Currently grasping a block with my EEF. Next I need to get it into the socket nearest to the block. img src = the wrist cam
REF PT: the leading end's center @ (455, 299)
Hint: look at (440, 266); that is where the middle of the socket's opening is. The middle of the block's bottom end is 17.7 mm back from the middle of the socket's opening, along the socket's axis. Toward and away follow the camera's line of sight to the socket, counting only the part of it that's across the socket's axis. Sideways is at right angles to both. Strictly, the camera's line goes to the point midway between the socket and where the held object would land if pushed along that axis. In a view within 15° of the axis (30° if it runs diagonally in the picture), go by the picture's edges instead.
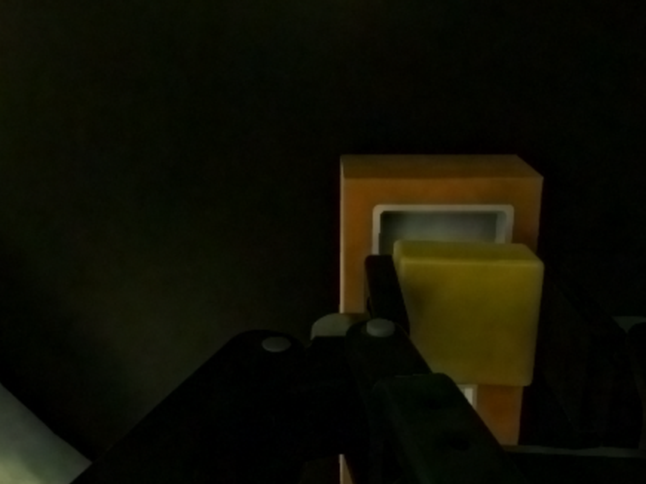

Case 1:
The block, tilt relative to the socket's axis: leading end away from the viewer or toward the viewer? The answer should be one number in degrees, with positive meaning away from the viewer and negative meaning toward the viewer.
+4
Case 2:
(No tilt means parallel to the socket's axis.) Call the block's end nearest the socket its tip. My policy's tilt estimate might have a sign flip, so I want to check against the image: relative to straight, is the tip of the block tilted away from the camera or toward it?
The tip is tilted away from the camera.
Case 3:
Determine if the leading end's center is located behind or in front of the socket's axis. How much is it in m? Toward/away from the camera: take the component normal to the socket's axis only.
0.0018 m behind
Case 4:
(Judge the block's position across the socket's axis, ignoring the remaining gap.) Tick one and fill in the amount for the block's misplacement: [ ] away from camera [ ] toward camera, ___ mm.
Away from camera, 1.8 mm
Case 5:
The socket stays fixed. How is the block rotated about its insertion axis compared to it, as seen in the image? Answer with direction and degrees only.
clockwise 2 degrees
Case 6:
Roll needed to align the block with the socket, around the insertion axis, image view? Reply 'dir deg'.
ccw 2
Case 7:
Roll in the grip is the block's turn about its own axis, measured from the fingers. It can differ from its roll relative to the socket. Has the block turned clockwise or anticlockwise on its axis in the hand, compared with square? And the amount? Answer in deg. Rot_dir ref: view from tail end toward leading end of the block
1° clockwise
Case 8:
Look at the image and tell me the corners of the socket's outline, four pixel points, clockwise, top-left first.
(379, 210), (507, 210), (498, 319), (377, 319)
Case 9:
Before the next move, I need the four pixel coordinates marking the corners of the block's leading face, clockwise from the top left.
(393, 237), (527, 242), (515, 358), (387, 353)
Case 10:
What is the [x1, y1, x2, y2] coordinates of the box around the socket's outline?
[377, 210, 507, 319]
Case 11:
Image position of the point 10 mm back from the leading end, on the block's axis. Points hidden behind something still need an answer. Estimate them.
(463, 314)
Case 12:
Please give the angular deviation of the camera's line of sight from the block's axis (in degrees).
22
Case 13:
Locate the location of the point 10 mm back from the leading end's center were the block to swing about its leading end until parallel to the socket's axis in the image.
(463, 317)
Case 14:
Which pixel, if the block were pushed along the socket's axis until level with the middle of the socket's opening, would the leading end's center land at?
(443, 271)
